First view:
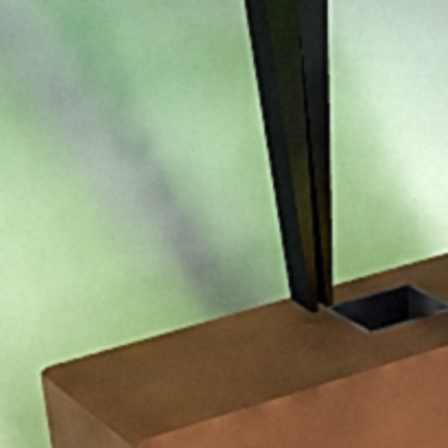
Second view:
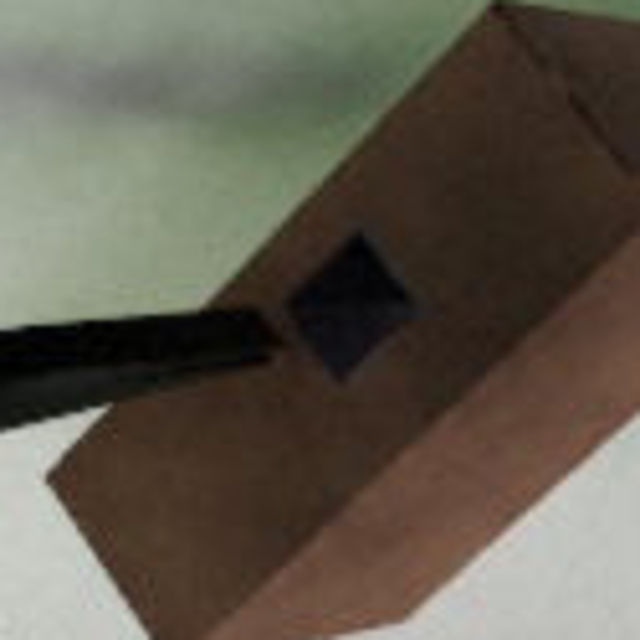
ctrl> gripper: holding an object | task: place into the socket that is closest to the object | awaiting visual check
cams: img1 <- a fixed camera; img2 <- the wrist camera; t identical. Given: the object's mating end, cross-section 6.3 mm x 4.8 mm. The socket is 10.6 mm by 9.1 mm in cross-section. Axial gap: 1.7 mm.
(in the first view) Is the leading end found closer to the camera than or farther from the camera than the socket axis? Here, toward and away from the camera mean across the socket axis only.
closer

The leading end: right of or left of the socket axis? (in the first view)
left

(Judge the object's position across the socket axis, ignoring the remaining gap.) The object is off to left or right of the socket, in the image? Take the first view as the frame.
Left

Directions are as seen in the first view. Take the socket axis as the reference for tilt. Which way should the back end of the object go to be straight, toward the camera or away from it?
Away from the camera, by 4°.
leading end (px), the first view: [312, 302]
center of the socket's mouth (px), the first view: [389, 307]
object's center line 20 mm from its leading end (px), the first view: [297, 136]
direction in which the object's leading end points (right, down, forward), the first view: [0.06, 0.88, 0.47]
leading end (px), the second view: [261, 335]
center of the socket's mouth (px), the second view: [349, 307]
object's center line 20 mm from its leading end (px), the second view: [137, 357]
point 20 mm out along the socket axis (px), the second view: [225, 312]
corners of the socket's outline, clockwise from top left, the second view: [358, 230], [416, 307], [339, 383], [284, 307]
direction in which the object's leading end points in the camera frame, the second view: [0.62, -0.12, 0.78]
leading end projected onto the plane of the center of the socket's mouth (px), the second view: [271, 334]
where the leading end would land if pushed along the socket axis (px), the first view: [313, 316]
